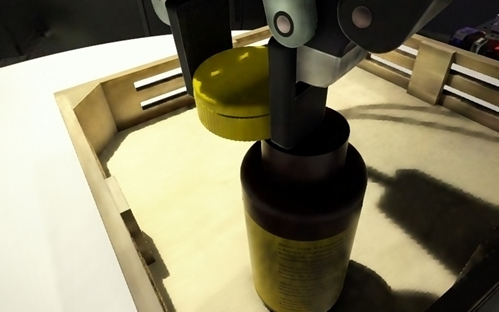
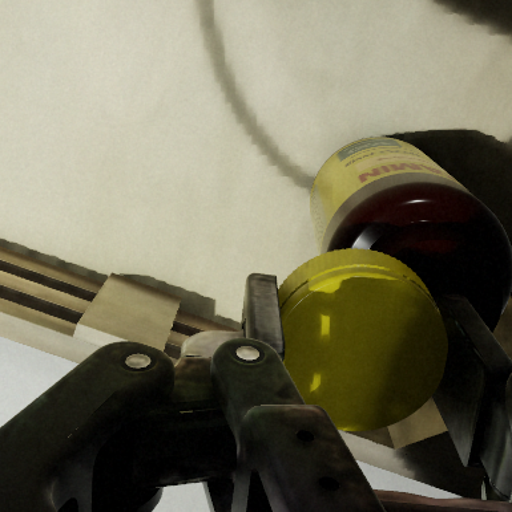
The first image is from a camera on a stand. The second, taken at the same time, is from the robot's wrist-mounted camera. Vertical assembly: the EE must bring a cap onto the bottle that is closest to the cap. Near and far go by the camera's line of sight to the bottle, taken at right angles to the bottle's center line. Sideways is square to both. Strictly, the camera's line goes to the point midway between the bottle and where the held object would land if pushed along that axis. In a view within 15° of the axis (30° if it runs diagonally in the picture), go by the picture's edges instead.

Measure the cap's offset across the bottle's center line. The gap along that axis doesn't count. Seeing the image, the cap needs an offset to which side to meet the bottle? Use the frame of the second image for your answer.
The right
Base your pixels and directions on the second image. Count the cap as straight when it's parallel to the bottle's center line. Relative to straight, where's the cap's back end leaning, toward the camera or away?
It's leaning away from the camera.
